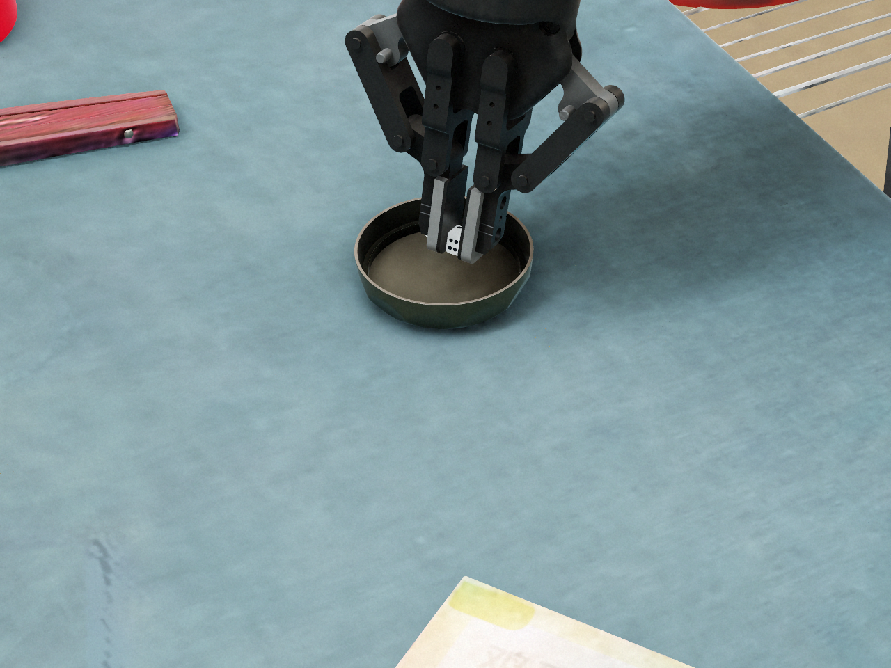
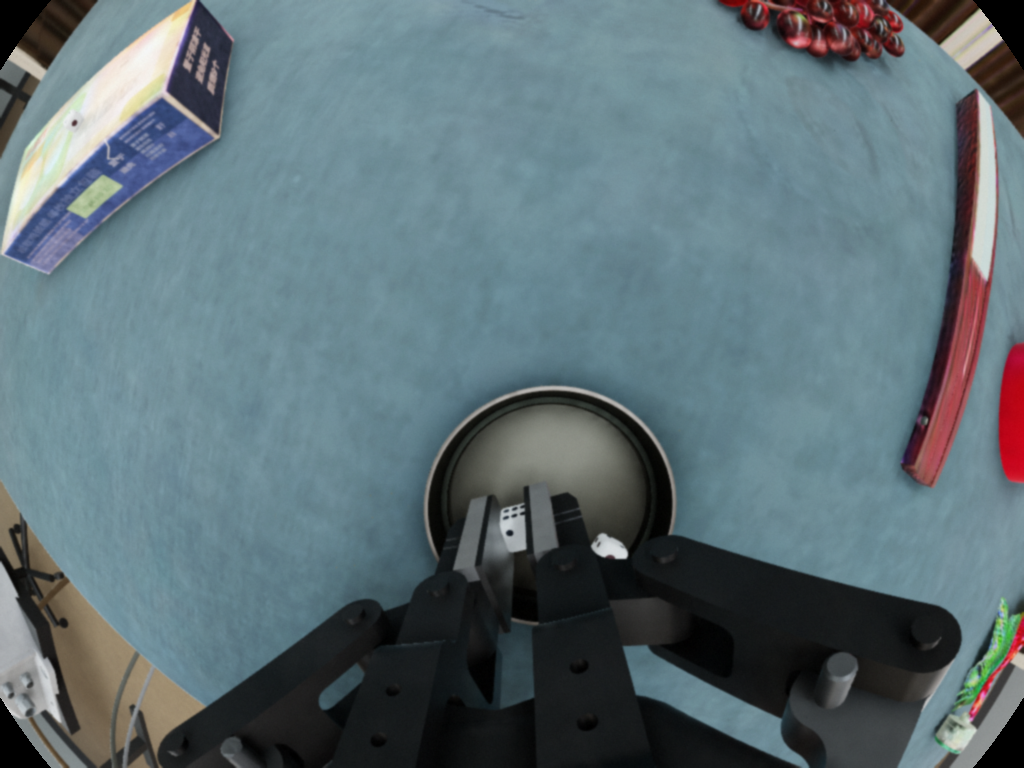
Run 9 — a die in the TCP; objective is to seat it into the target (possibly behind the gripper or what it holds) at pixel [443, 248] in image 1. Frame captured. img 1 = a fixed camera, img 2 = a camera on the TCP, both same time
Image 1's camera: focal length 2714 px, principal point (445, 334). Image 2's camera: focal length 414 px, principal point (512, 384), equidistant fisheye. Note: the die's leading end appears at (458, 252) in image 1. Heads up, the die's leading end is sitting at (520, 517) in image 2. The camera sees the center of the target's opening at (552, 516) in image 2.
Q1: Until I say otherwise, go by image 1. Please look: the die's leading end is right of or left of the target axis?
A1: right

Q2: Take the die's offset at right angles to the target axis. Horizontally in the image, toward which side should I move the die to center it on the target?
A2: The left.

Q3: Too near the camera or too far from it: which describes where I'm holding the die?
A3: Too near the camera.

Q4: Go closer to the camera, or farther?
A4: Farther.

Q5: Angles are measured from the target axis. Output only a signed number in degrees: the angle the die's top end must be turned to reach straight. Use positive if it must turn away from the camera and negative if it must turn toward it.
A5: -10.7

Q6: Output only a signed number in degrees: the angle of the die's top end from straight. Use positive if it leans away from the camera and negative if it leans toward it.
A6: 10.7

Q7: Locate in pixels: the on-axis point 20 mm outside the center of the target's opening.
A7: (443, 214)

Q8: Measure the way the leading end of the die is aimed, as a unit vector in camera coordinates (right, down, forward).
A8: [-0.14, 0.87, 0.48]

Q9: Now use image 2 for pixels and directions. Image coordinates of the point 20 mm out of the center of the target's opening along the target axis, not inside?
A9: (556, 537)

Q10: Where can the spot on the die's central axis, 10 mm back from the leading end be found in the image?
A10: (520, 535)

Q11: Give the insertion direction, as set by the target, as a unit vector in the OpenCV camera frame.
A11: [0.04, 0.02, 1.00]

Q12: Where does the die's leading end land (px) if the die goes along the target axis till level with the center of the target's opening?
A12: (520, 514)

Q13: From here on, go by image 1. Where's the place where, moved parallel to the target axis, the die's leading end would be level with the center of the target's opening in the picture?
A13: (458, 258)

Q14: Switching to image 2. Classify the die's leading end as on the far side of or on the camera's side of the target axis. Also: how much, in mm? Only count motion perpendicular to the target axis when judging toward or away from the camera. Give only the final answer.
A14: 1 mm to the camera's side

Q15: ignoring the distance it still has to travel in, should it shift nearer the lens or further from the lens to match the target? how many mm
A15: further from the lens, 1 mm
